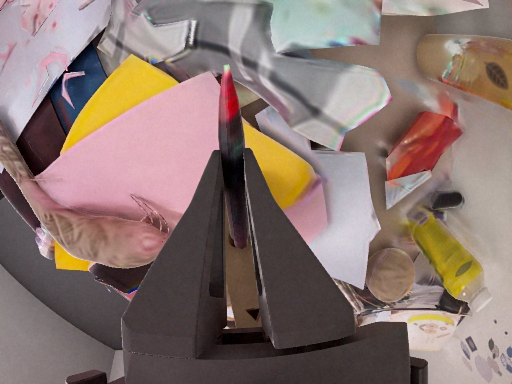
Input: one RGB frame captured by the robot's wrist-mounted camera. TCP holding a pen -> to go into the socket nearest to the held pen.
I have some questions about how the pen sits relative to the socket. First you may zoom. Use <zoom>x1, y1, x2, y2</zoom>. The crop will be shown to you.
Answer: <zoom>190, 190, 290, 290</zoom>
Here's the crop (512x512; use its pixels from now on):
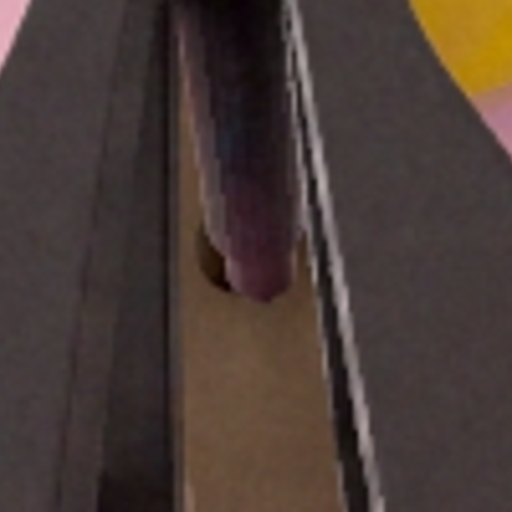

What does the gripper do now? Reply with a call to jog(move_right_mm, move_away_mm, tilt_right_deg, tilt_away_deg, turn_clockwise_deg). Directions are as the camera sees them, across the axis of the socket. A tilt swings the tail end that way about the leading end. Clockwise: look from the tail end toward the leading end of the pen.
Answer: jog(-2.7, 7.6, 4, -13, 0)
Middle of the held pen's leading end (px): [264, 300]
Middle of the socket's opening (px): [244, 247]
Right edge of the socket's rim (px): [294, 248]
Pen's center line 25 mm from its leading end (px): [252, 188]
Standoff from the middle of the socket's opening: 0.2 mm
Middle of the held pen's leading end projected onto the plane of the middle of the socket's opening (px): [264, 300]
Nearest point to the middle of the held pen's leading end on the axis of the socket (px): [244, 247]
